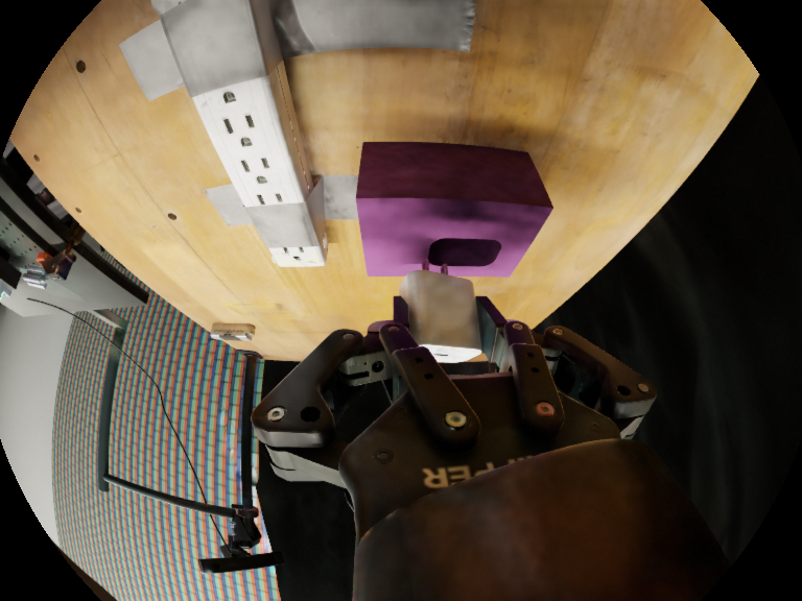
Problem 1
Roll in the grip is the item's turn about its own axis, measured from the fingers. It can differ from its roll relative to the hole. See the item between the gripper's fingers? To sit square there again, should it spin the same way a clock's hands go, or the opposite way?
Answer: It should spin the opposite way to a clock's hands, by 19.4°.
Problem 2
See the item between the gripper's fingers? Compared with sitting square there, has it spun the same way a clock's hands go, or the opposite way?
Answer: It has spun the same way as a clock's hands, by 19.4°.
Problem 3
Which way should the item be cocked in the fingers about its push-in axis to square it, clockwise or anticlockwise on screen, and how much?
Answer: anticlockwise, 19.4°
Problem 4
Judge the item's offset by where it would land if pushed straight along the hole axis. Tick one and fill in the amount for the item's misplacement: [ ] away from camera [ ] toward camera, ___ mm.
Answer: Toward camera, 6 mm
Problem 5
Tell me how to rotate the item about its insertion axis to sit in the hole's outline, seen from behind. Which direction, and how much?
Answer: Counterclockwise, 20.2 degrees
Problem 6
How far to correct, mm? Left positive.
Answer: -19 mm
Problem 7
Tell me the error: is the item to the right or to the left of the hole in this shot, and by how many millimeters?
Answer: To the left, 19 millimeters
